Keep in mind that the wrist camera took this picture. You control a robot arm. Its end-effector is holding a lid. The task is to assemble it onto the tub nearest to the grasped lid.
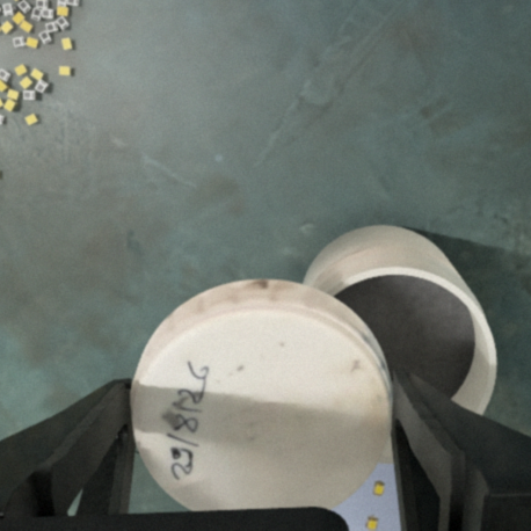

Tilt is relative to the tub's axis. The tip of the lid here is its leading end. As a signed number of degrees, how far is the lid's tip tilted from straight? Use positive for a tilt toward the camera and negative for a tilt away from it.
+12°
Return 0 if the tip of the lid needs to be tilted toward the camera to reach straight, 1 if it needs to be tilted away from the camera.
1
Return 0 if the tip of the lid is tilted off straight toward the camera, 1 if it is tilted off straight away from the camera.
0
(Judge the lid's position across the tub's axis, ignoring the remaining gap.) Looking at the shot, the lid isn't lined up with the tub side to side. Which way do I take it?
Right
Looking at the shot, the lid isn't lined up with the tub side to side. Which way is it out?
Left
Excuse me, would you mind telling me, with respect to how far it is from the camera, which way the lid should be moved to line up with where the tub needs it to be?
Nearer the camera
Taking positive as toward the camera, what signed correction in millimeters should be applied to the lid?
+4.1 mm
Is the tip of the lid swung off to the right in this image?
No.
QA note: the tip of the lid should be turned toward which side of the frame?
Right
